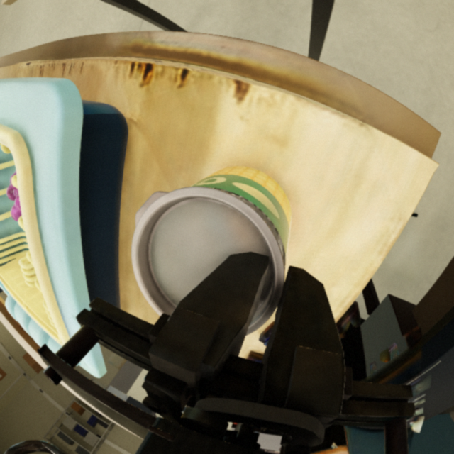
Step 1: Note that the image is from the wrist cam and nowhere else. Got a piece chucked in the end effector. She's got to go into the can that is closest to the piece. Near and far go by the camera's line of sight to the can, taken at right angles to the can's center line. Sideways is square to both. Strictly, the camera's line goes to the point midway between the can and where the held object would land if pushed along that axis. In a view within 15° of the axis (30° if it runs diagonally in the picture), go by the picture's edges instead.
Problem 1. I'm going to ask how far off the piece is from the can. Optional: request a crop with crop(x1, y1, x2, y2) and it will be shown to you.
crop(140, 90, 410, 360)
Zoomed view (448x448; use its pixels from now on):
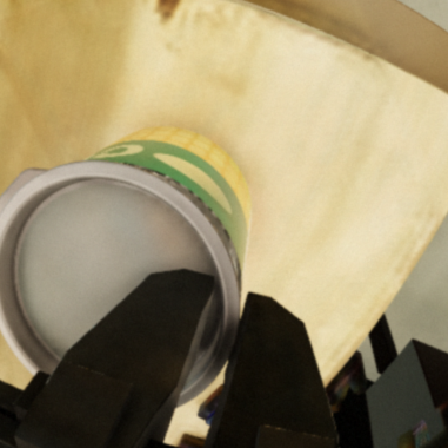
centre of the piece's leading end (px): (111, 291)
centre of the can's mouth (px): (123, 275)
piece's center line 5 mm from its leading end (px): (103, 299)
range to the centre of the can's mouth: 10.8 cm
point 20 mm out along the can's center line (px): (95, 317)
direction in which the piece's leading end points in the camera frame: [0.29, -0.23, 0.93]
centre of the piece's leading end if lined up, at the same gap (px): (108, 298)
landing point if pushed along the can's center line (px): (126, 268)

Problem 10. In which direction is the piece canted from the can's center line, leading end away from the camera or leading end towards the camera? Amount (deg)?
away, 10°

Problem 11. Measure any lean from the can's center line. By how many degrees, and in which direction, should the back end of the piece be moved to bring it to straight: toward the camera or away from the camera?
10°, away from the camera

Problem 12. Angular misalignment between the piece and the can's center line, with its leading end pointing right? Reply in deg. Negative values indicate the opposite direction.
5

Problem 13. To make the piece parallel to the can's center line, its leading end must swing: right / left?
left

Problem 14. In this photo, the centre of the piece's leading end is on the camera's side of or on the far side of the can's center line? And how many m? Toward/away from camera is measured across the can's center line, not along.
camera's side, 0.0025 m

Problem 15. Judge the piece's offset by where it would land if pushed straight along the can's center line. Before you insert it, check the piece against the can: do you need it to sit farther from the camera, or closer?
Farther
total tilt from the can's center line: 11°
